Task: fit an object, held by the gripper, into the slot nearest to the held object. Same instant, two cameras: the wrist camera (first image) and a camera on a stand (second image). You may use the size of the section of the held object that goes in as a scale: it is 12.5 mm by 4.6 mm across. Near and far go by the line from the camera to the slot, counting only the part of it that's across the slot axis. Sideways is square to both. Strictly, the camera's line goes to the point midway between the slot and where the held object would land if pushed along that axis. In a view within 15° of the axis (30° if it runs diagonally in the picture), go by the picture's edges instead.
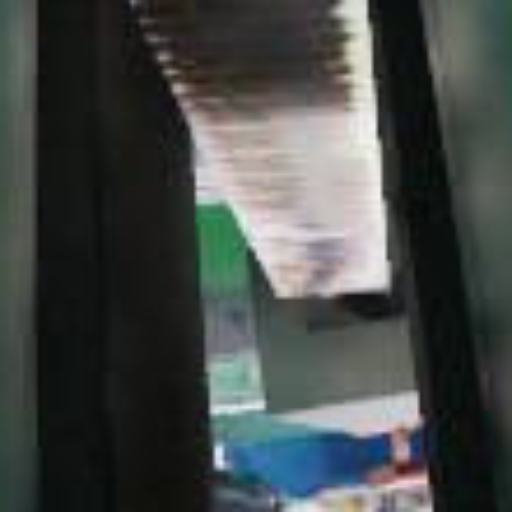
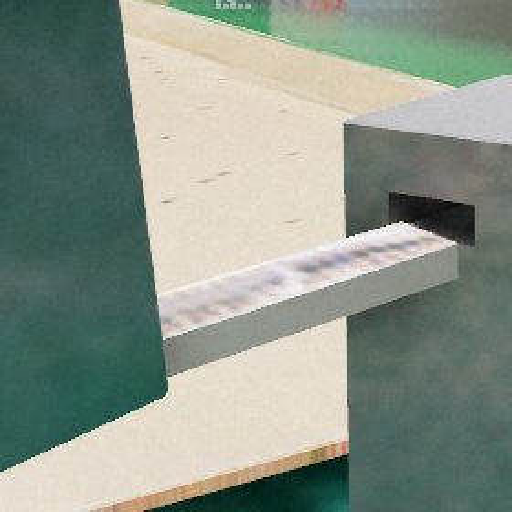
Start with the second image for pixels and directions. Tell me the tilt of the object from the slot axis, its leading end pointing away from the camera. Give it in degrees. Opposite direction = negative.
-13
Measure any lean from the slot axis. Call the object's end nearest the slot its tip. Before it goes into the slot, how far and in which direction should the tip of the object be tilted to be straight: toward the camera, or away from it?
13° away from the camera
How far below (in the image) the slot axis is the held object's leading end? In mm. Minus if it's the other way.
3.6
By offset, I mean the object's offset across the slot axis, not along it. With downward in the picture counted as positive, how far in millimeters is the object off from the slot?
+3.6 mm
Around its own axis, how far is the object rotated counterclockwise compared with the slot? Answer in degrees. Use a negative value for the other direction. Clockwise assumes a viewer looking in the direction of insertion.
-1
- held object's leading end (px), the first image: x=332, y=273
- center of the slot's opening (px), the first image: x=361, y=299
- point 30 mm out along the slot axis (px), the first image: x=276, y=251
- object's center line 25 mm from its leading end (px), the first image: x=315, y=206
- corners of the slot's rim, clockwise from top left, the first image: x=301, y=286, x=416, y=264, x=423, y=312, x=307, y=333
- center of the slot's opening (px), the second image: x=430, y=218
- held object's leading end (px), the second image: x=433, y=247
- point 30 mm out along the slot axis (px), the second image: x=287, y=272
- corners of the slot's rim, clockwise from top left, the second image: x=388, y=191, x=474, y=205, x=474, y=246, x=388, y=231
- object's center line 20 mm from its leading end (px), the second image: x=313, y=285
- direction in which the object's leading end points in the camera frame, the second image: [0.80, -0.20, 0.57]
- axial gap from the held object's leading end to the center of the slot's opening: 2.7 mm
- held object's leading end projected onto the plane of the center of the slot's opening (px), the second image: x=445, y=243
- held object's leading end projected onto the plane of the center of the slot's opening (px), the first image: x=338, y=277
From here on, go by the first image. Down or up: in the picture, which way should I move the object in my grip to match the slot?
down
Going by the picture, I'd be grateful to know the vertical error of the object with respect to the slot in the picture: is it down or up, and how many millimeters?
Up, 0.9 mm
